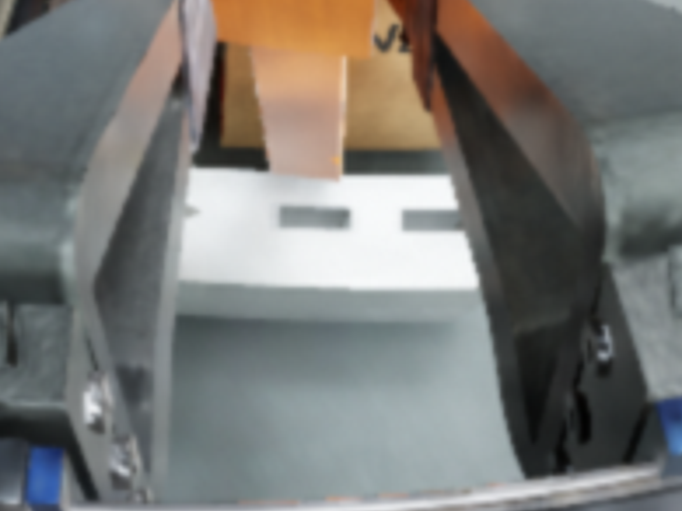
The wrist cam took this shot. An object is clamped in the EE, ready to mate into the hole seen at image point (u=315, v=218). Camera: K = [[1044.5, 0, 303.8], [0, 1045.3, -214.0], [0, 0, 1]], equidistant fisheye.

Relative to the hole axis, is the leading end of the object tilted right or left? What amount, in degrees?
6 degrees right
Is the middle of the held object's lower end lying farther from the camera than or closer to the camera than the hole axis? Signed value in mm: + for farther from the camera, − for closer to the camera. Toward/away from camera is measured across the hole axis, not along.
8.1
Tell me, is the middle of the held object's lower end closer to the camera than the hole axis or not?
no
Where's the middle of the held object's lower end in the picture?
[306, 168]
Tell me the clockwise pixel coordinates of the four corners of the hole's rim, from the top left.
[278, 205], [351, 208], [351, 230], [278, 227]
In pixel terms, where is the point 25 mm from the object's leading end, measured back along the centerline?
[303, 127]
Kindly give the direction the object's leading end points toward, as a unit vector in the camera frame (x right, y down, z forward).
[0.02, 0.62, 0.78]
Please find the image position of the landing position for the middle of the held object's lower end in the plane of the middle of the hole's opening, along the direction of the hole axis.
[304, 173]
